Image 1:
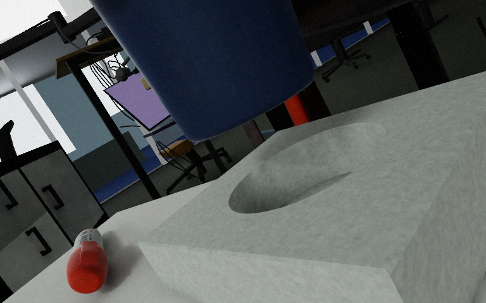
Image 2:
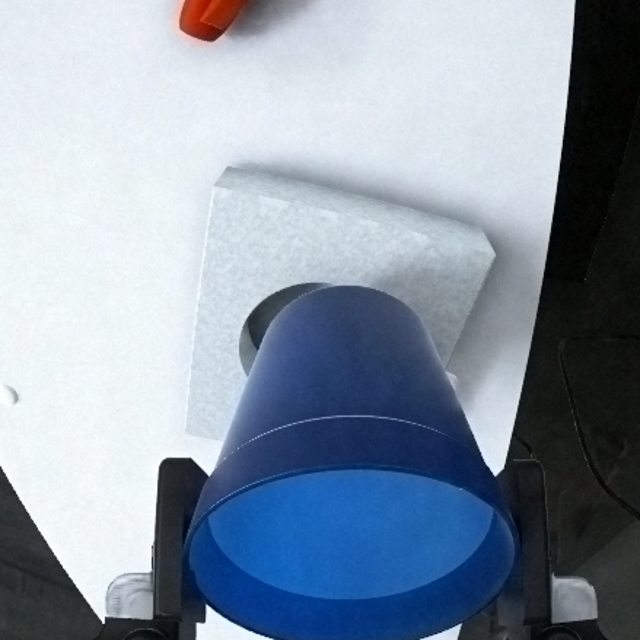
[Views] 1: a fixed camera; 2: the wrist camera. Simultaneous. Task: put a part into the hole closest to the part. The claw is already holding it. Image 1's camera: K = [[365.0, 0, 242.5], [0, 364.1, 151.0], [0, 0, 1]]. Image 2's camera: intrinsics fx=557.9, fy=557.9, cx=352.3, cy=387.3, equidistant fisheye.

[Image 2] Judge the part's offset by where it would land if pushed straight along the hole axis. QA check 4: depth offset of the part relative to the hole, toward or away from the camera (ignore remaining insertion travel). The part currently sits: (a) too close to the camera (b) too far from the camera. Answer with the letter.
a
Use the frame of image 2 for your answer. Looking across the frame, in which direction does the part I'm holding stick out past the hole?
To the right.
